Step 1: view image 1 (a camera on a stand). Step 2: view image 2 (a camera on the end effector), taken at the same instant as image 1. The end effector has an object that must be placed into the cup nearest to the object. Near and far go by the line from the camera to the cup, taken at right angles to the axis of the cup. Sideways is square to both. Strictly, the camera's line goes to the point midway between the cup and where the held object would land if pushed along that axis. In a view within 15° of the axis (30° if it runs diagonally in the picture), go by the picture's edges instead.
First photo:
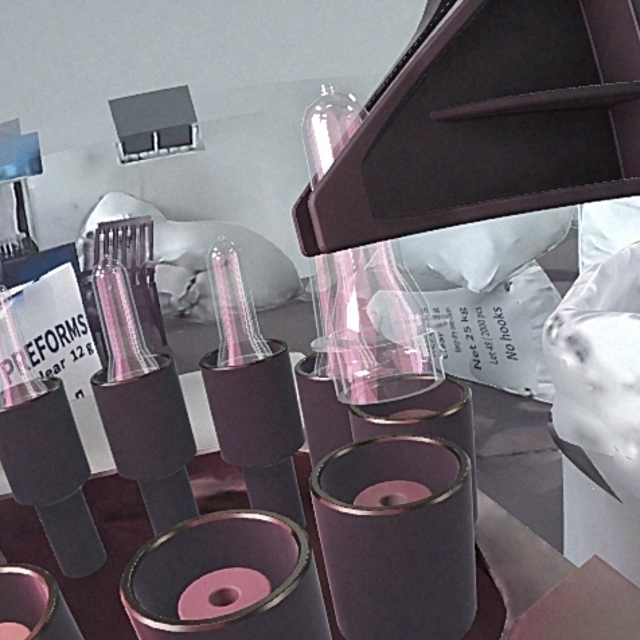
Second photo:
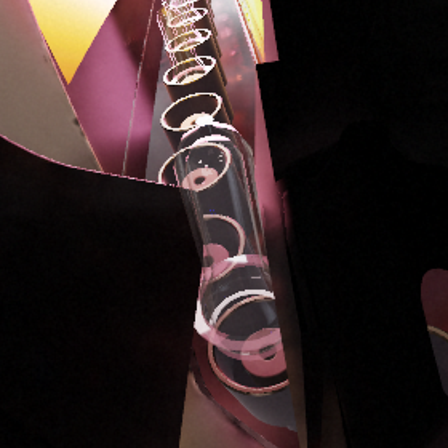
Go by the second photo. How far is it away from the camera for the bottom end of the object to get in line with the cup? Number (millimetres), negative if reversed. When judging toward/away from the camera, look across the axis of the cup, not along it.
3.6
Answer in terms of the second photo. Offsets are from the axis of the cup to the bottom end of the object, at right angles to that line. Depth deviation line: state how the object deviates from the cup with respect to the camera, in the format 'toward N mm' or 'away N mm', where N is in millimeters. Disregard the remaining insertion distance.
toward 3.6 mm
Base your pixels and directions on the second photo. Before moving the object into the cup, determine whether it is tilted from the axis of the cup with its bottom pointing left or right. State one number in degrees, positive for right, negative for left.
-8
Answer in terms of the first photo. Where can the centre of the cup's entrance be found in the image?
(389, 467)
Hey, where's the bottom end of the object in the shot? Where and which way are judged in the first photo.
(390, 386)
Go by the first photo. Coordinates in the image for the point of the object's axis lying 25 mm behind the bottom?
(369, 279)
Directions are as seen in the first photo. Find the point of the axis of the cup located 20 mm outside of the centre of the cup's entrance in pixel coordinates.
(379, 389)
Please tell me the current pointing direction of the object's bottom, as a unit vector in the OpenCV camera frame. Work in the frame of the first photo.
[0.20, 0.93, 0.30]
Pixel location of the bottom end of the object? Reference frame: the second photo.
(251, 323)
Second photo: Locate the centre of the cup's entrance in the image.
(261, 341)
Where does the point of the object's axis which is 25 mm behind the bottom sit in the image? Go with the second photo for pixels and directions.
(239, 273)
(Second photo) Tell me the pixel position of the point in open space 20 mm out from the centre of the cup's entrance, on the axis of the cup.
(245, 313)
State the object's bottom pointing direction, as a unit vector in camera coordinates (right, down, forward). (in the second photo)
[0.14, 0.83, 0.53]
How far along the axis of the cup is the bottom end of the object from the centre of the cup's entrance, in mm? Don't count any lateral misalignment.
19.5 mm
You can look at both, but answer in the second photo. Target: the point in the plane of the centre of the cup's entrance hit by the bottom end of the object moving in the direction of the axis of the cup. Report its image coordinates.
(266, 349)
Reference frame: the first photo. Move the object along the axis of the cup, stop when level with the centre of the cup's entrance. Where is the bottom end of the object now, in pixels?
(399, 461)
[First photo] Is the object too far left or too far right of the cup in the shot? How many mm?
Right, 2.7 mm
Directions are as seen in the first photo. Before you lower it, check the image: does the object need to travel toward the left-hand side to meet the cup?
Yes
